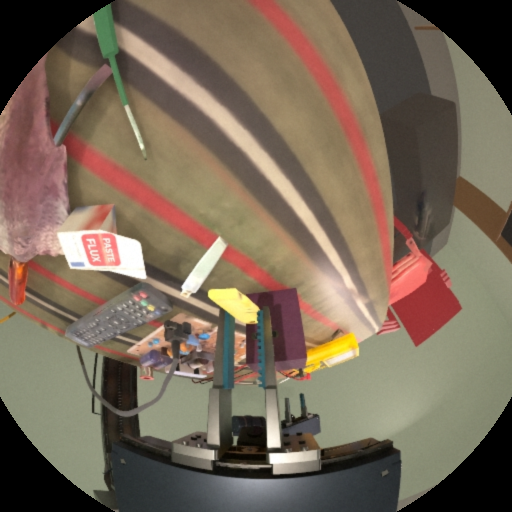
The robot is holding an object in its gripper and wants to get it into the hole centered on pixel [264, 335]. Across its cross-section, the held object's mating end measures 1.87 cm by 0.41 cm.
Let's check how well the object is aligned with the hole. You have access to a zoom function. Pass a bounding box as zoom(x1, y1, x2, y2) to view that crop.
zoom(210, 230, 320, 340)
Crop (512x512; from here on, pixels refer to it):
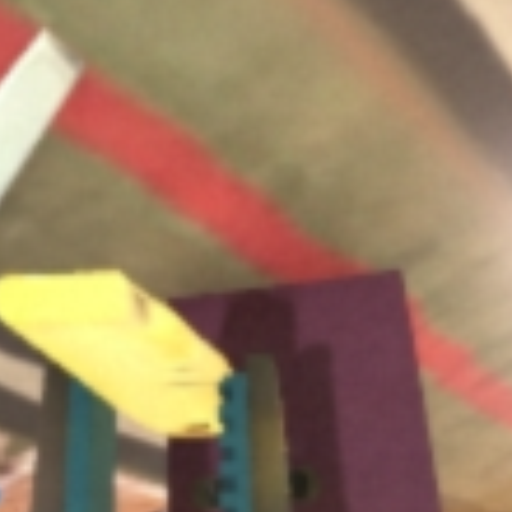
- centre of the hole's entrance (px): (255, 489)
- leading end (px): (209, 424)
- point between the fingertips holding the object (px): (167, 389)
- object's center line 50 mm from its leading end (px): (151, 372)
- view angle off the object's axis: 12°
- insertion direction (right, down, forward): [0.17, 0.68, 0.71]
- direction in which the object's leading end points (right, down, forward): [0.15, 0.44, 0.88]
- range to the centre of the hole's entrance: 18.8 cm
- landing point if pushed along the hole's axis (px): (227, 465)

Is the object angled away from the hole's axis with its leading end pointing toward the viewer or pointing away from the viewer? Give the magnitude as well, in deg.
away, 16°

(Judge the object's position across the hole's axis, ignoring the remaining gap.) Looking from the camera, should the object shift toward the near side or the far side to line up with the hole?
Near side

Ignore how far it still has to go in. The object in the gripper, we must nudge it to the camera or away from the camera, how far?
To the camera, 7 mm.

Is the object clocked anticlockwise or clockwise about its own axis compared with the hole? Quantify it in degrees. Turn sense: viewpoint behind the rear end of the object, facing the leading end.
clockwise, 1°

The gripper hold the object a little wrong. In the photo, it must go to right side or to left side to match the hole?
Right side

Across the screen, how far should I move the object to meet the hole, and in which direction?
3 mm to the right
